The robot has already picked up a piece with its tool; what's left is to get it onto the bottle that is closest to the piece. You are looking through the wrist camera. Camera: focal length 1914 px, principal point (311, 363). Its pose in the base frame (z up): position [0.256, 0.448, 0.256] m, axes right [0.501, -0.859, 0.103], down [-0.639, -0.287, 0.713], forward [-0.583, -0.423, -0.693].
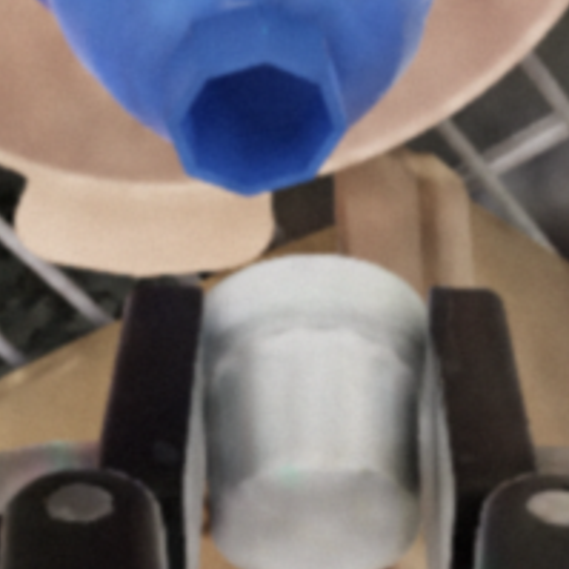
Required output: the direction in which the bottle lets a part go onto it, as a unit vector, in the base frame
[0.00, 0.00, -1.00]
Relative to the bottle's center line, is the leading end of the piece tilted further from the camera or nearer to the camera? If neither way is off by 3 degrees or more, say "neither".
nearer
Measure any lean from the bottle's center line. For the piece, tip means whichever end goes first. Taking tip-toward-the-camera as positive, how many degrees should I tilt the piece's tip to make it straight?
-5 degrees
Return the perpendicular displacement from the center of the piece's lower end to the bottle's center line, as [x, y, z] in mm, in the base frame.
[2.5, 4.4, 0.0]
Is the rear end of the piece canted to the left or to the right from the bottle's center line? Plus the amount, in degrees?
left, 4 degrees
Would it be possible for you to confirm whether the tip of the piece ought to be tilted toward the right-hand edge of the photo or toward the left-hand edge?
It ought to be tilted toward the left-hand edge.
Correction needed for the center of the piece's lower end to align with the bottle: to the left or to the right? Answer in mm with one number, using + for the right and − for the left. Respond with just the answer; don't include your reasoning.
-2.2
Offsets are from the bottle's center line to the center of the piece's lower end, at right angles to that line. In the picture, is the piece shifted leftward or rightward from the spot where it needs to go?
It's shifted rightward.
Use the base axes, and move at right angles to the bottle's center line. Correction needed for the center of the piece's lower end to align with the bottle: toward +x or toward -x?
+x
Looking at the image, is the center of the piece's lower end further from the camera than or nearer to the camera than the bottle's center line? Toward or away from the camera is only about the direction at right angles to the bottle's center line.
further
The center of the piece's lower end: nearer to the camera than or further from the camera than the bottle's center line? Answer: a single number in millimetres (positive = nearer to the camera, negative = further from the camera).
-4.6
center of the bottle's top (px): (257, 126)
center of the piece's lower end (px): (308, 335)
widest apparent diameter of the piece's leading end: 247 px
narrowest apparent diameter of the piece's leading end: 159 px
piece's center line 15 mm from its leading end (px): (313, 458)
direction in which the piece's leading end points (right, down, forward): [-0.04, -0.78, 0.63]
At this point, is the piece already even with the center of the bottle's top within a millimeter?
no
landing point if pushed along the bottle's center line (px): (282, 156)
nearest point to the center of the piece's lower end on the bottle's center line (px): (281, 305)
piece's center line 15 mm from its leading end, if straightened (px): (324, 448)
